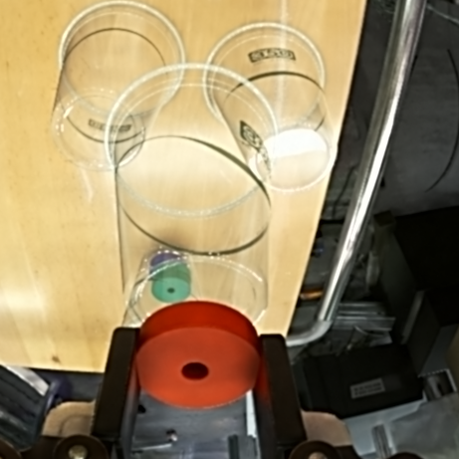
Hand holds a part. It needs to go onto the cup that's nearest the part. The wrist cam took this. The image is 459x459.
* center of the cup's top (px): x=196, y=299
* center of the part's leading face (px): x=197, y=345
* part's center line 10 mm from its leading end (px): x=197, y=370
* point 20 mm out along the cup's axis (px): x=198, y=345
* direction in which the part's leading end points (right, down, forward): [0.00, -0.48, 0.88]
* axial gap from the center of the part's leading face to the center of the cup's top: 27.0 mm
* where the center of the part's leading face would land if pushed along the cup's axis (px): x=195, y=280
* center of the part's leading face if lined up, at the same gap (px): x=198, y=363
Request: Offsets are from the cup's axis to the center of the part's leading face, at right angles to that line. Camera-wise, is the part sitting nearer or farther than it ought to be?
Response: nearer
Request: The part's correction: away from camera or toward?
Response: Away from the camera.
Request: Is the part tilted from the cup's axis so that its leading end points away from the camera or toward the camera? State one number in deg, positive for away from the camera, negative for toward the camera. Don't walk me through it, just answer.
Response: +9
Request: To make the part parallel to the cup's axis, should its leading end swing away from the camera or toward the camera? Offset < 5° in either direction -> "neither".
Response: toward
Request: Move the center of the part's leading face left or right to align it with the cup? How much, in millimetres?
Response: right, 0.2 mm
